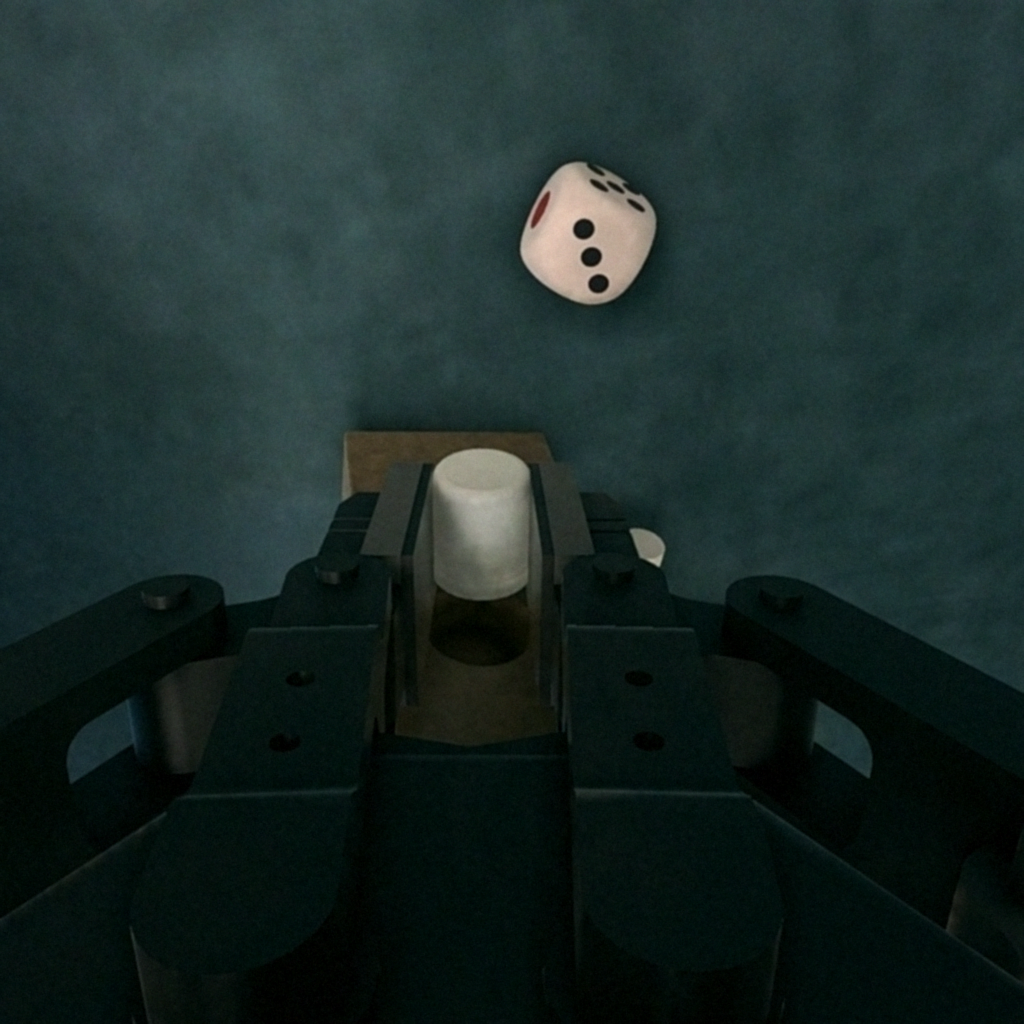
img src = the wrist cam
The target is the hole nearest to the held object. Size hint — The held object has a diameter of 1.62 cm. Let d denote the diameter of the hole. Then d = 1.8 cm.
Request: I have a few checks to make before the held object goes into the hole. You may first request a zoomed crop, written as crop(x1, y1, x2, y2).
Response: crop(320, 370, 610, 660)
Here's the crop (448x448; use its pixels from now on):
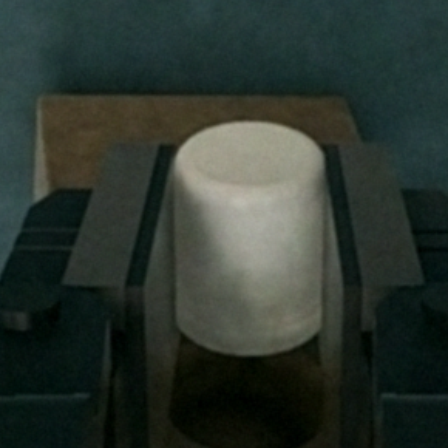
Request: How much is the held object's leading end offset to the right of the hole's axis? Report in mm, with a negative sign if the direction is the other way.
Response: -0.9
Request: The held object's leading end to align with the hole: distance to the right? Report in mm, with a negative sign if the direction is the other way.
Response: 0.9
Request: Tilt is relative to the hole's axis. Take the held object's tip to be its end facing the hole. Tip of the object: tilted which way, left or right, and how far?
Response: 7° to the right
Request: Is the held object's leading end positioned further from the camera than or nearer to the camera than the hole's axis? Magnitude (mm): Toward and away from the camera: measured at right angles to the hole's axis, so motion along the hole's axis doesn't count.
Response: Further, 6.5 mm
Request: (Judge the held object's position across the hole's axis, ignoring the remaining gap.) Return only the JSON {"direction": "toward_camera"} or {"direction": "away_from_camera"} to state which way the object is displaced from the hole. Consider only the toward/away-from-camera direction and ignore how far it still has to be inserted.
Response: {"direction": "away_from_camera"}
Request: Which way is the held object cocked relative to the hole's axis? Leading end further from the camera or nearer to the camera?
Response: Nearer
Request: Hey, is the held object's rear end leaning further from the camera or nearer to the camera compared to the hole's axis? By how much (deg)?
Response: Further, 5 degrees
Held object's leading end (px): (250, 308)
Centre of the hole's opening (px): (245, 391)
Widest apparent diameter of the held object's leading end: 156 px
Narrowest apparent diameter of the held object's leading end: 93 px
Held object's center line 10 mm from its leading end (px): (250, 228)
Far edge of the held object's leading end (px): (258, 263)
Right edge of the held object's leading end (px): (327, 312)
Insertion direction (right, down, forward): [-0.14, 0.77, 0.62]
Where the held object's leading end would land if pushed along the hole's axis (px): (243, 347)
